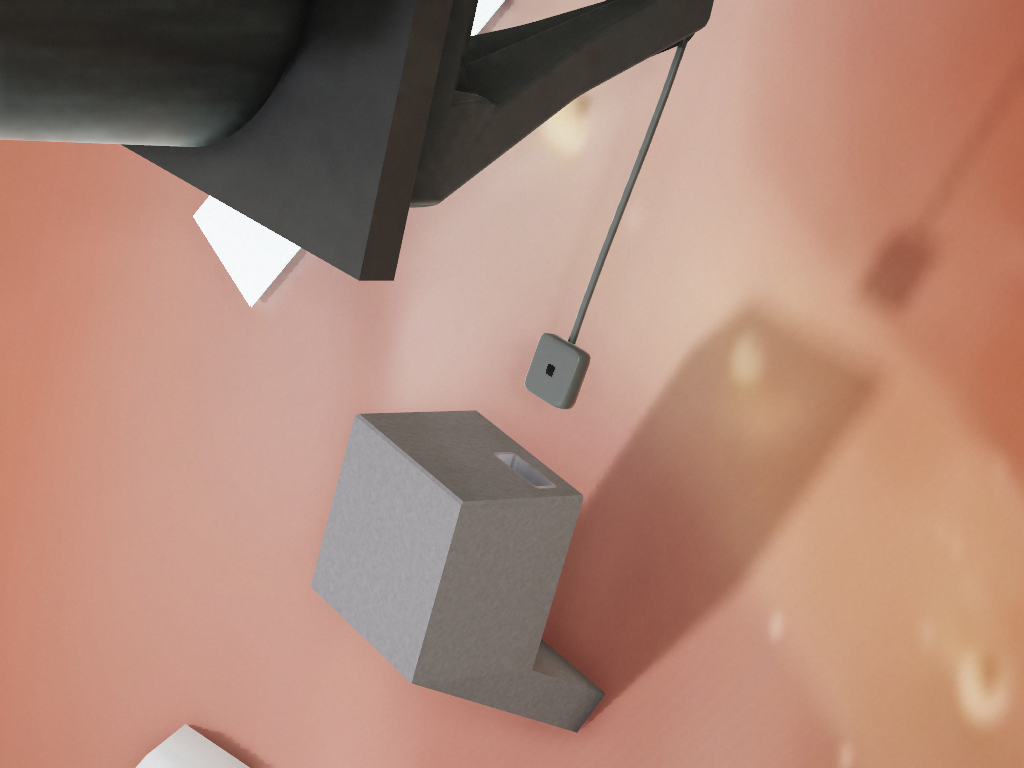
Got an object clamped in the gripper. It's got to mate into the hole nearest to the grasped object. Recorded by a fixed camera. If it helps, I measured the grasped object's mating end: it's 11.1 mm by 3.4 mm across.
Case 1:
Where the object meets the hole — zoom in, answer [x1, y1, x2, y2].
[410, 220, 790, 600]
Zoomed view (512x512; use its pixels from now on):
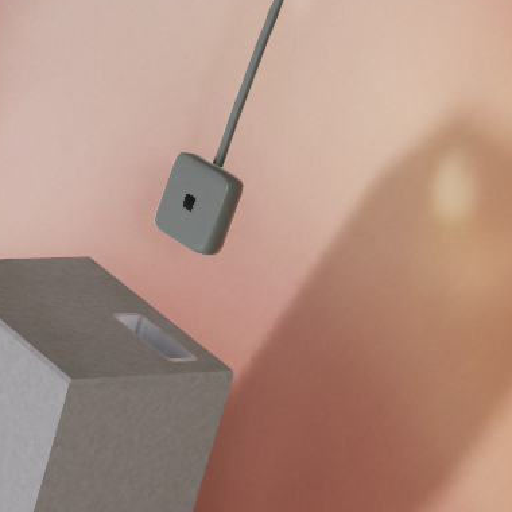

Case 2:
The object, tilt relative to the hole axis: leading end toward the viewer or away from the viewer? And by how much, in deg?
Toward, 7 degrees

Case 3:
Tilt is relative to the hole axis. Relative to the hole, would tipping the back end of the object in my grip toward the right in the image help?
No

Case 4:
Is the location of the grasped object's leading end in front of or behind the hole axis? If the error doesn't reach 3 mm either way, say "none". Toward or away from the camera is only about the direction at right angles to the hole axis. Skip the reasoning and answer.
In front

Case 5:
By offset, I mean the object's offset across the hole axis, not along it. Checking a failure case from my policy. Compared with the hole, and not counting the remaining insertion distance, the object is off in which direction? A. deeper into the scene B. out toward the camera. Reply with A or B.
B

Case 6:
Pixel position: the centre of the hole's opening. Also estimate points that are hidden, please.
[154, 336]

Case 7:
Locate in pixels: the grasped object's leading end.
[183, 243]

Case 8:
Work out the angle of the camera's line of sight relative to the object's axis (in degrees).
76 degrees

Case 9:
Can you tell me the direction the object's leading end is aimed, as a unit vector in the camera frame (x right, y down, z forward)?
[-0.34, 0.91, 0.23]

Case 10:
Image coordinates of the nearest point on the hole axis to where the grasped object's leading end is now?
[184, 231]

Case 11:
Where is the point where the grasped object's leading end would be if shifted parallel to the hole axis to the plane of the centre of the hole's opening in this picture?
[153, 348]
